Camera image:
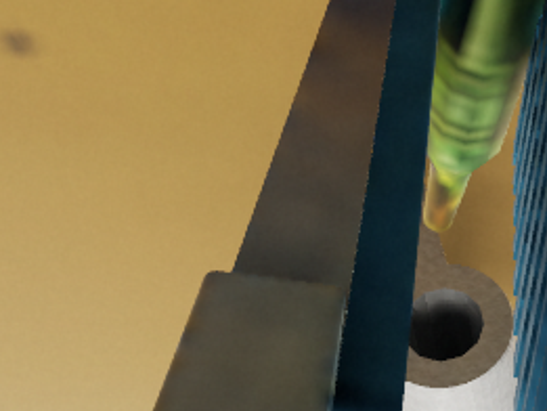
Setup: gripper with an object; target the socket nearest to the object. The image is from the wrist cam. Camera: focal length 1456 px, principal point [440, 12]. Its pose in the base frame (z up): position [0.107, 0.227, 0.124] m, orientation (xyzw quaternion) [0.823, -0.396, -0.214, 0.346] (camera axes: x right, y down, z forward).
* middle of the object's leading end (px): [438, 217]
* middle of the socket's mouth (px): [442, 324]
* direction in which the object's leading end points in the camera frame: [-0.08, 0.45, 0.89]
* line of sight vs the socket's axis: 31 degrees
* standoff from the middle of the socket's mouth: 14 mm
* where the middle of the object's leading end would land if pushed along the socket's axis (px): [451, 290]
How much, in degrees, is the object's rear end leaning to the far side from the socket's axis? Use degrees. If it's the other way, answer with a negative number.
-17
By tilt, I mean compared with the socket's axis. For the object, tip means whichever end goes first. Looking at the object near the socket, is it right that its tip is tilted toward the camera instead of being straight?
No
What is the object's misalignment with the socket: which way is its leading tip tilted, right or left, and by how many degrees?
Left, 8 degrees
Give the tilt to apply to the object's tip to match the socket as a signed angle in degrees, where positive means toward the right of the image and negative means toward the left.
+8°
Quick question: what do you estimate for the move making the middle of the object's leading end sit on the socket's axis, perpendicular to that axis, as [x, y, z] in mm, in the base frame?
[-0.4, 0.5, 4.3]
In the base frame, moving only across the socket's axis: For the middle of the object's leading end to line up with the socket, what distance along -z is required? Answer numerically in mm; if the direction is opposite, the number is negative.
-4
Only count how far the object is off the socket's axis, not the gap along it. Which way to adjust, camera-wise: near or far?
Near.
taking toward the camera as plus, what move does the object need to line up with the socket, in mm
+4 mm
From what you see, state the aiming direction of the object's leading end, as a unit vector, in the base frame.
[-0.83, -0.49, -0.26]
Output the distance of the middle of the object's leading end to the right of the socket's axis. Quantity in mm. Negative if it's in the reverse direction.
2
